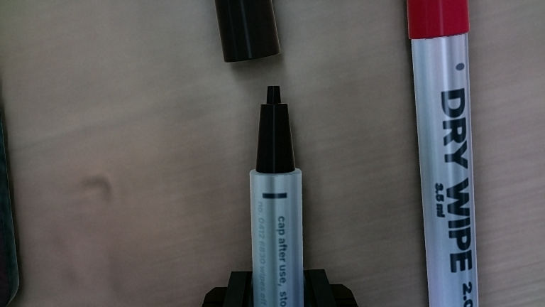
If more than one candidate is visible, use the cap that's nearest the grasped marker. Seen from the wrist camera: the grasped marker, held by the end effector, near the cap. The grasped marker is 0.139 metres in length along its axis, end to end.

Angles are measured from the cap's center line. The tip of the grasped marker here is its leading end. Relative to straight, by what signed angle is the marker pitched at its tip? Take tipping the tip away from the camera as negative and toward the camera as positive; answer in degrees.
-7°
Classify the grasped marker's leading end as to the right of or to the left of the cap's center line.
Right
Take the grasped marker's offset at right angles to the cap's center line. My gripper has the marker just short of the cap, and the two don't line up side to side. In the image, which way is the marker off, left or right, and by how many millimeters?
Right, 4.7 mm
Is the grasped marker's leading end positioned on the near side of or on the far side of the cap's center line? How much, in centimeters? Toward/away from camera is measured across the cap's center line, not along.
Can't tell exactly from this view: probably between 0.80 cm to the near side and 1.40 cm to the far side. A closer look or another angle would help.
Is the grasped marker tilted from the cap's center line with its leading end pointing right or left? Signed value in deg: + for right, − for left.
8
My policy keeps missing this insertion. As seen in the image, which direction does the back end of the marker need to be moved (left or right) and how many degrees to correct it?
Right, 8 degrees
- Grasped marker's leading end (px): (273, 85)
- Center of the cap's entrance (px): (252, 57)
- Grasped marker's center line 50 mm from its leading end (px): (277, 252)
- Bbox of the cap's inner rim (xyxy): [228, 53, 276, 62]
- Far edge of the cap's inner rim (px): (252, 56)
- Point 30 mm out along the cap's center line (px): (268, 156)
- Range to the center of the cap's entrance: 14.4 cm
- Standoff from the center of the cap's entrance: 0.88 cm
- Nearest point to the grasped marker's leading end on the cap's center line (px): (257, 87)
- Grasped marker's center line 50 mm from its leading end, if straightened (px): (298, 242)
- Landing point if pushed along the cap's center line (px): (268, 55)
